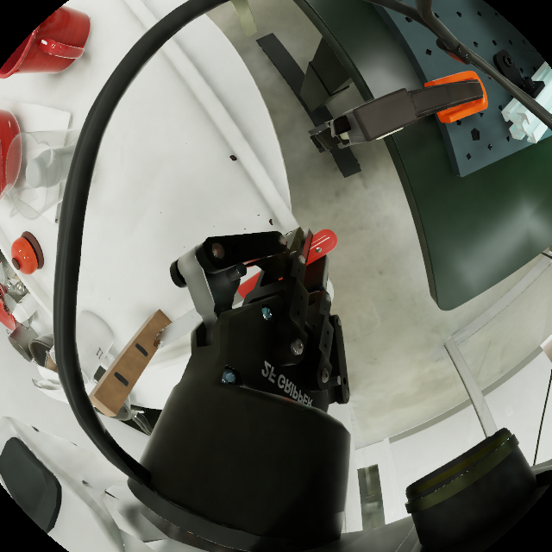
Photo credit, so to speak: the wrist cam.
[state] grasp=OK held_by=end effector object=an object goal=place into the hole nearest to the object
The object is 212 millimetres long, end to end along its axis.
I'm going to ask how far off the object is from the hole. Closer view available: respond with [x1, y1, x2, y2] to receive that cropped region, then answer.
[110, 300, 210, 400]
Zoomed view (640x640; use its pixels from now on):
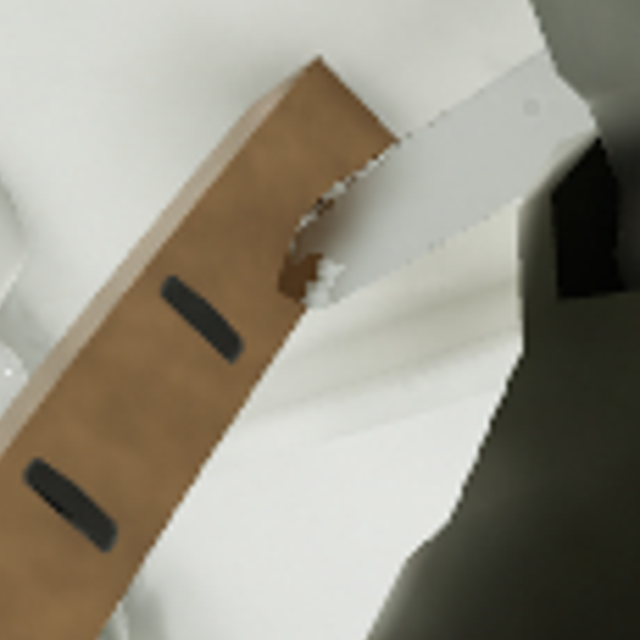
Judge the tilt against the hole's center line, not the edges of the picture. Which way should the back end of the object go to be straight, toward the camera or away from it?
Toward the camera, by 4.4°.
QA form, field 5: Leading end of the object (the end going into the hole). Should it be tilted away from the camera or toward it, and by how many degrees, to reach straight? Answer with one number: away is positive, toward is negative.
4.4°
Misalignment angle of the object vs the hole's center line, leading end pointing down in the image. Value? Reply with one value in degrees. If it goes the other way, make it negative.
1.5
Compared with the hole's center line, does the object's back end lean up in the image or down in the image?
Up
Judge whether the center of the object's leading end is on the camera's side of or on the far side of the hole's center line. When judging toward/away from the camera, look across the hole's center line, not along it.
Far side
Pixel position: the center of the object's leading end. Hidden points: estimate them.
(282, 292)
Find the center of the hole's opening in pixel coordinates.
(203, 317)
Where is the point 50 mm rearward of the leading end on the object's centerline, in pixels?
(461, 179)
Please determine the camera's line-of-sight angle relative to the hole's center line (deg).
33.0°
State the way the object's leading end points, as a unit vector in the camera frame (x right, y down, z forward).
[-0.82, 0.51, 0.27]
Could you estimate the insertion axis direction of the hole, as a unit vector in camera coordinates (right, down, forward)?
[-0.81, 0.47, 0.34]
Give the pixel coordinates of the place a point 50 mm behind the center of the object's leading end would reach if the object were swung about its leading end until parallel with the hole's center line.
(450, 196)
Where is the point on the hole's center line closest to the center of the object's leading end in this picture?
(265, 280)
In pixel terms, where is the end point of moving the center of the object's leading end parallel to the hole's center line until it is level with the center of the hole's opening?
(219, 329)
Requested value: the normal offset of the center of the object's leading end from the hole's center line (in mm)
3.8 mm
